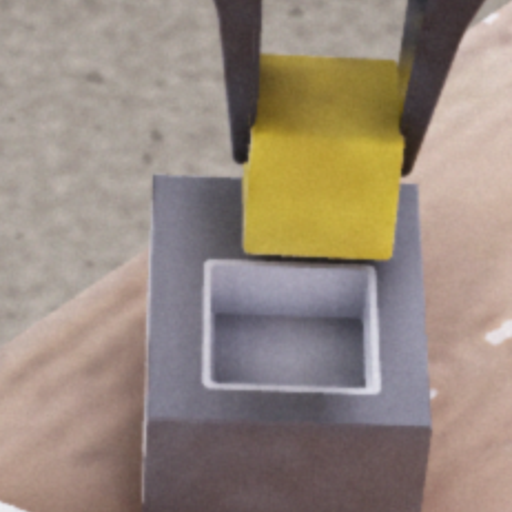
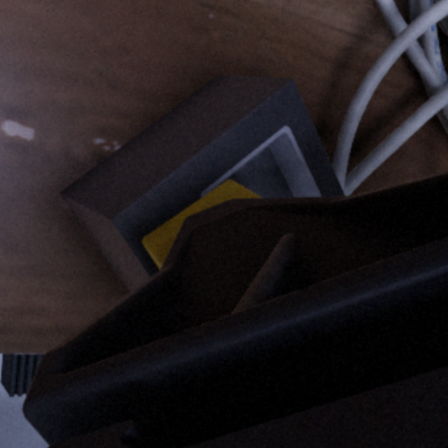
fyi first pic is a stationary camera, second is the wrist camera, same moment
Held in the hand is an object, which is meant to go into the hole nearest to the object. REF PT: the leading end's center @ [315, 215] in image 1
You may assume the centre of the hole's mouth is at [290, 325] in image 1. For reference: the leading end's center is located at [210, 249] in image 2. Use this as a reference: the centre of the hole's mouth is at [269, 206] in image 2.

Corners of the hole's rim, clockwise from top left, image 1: [210, 264], [368, 269], [373, 388], [209, 383]
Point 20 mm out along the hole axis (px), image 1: [298, 242]
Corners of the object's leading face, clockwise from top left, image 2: [138, 238], [229, 176], [274, 259], [191, 318]
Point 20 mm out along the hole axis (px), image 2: [318, 221]
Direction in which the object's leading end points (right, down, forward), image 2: [-0.39, -0.36, 0.85]
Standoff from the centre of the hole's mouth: 5 mm
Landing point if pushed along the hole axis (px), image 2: [199, 244]
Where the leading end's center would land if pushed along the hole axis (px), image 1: [313, 236]
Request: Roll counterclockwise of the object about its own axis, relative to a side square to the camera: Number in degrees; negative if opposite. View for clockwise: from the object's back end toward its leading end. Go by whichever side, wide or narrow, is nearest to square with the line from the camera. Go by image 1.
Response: +4
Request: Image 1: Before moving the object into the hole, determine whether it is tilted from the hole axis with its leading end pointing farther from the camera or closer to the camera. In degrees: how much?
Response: Closer, 9 degrees
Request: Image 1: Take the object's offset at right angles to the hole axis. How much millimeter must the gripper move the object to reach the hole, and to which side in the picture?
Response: 3 mm to the left
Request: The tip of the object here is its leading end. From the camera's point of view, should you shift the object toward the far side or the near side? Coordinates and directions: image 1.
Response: The near side
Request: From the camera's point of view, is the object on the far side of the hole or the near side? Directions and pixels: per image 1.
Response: The far side
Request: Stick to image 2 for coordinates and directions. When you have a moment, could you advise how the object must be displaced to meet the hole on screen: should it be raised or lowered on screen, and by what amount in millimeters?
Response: Raised, 15 mm
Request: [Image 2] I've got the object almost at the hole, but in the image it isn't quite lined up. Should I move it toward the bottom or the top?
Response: top
